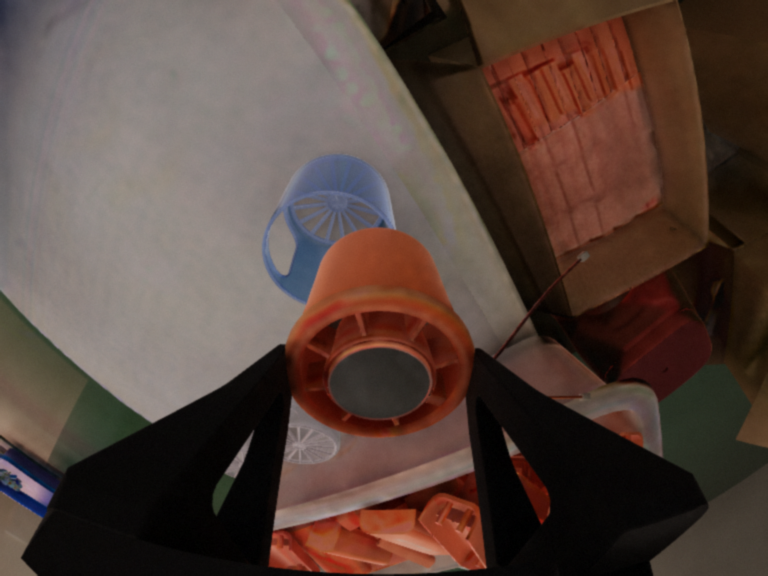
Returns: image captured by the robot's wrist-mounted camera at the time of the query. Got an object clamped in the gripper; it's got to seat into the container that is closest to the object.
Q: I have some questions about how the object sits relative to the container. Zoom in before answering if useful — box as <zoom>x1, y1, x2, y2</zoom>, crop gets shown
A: <zoom>170, 110, 560, 500</zoom>
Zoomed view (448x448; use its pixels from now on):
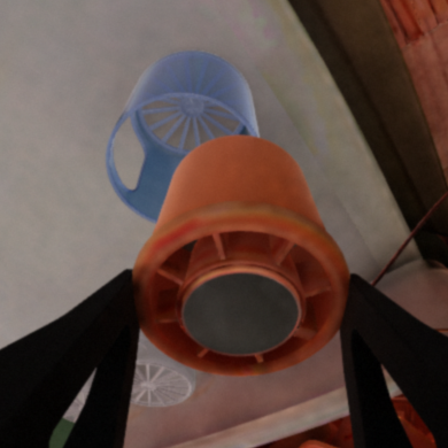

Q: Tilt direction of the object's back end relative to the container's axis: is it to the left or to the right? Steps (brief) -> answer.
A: Leading end at (238, 199)
50 mm back along its center line: (240, 293)
If it were straight, that would be at (244, 306)
The difference has a component of 5.1 px to the left
At about 3.74 px/mm, that's 5.1 / 3.74 = 1.4 mm
Its back end leans asin(1.4 / 50) = 2° that way, so its leading end points to the right
=> Left

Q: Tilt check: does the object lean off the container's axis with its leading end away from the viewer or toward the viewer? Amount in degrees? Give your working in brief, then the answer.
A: If it were straight, the object would be seen about 35° from end-on
It's seen about 30° from end-on
Its back end leans 35 - 30 = 5° toward the viewer, so its leading end points away from the viewer
=> Away, 5°

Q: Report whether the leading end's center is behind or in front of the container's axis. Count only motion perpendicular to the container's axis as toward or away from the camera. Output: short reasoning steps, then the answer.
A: Leading end at (238, 199), container at (183, 167)
Gap along the axis ≈ 4.4 mm
Pushed straight in, it lands at (238, 192)
Its miss has a component of 23.0 px away from the viewer
Scale that way ≈ 2.35 px/mm
Offset = 23.0 / 2.35 = 9.8 mm
=> Behind
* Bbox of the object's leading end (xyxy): [169, 134, 307, 254]
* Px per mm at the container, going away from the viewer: 2.4
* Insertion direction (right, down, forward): [-0.05, -0.59, 0.81]
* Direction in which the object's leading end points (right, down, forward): [-0.02, -0.51, 0.86]
